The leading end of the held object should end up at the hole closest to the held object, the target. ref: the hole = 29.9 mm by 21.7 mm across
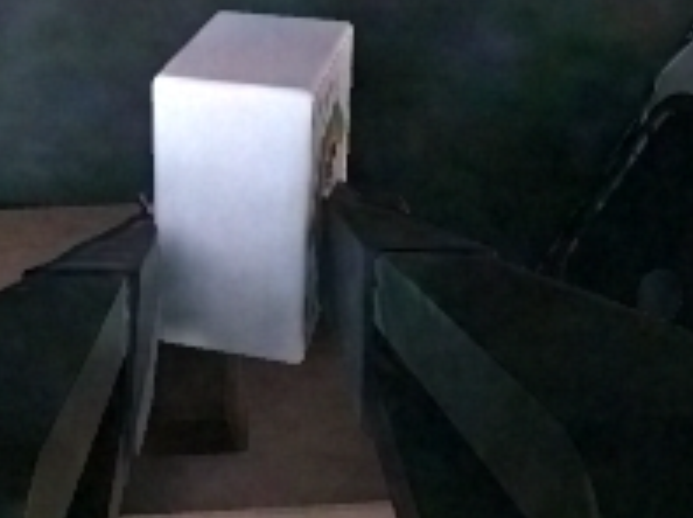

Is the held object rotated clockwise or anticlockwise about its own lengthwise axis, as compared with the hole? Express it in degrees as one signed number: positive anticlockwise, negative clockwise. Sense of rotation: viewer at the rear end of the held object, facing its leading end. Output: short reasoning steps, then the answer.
Across its leading end, its midline runs from (187, 287) to (323, 309)
Matched to the hole, that would run from (184, 300) to (324, 295)
So it's rolled about 21° clockwise
Answer: -21
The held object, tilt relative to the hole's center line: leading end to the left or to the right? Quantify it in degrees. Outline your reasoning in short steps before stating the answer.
Leading end at (254, 298)
30 mm back along its center line: (258, 95)
If it were straight, that would be at (257, 99)
The difference has a component of 2.1 px to the right
At about 7.84 px/mm, that's 2.1 / 7.84 = 0.3 mm
Its rear end leans asin(0.3 / 30) = 1° that way, so its leading end points to the left
Answer: 1° left
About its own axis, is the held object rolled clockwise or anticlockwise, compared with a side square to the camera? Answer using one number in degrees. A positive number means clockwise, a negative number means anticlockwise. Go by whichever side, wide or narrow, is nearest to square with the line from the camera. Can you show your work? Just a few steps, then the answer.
Across its leading end, its midline runs from (187, 287) to (323, 309)
Square to the camera, that would run from (184, 296) to (325, 300)
So it's rolled about 13° clockwise
Answer: 13
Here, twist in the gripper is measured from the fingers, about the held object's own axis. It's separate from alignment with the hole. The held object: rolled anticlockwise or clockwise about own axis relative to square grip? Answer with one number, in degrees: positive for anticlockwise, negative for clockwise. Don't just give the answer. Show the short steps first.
Across its leading end, its midline runs from (187, 287) to (323, 309)
Square in the fingers, that would run from (184, 299) to (324, 297)
So it's rolled about 18° clockwise
Answer: -18
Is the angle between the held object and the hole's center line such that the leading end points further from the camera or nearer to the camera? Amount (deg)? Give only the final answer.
3° nearer
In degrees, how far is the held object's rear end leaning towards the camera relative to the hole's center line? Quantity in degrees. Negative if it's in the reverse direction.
-3
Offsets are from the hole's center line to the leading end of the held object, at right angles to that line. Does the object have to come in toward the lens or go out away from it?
in
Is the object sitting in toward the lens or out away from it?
out
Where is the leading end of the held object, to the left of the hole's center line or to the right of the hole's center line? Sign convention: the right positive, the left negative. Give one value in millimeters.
12.3
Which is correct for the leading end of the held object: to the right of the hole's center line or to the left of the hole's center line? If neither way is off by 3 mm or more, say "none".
Right
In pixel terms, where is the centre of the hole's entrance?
(166, 382)
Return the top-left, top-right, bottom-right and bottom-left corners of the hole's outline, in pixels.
(90, 323), (232, 317), (256, 451), (87, 461)
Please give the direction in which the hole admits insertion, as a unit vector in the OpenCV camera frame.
[0.01, 0.91, 0.42]
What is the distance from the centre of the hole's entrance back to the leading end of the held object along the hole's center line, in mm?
12.1
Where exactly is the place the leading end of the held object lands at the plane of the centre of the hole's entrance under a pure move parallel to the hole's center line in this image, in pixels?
(253, 369)
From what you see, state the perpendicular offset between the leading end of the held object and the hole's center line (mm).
12.6
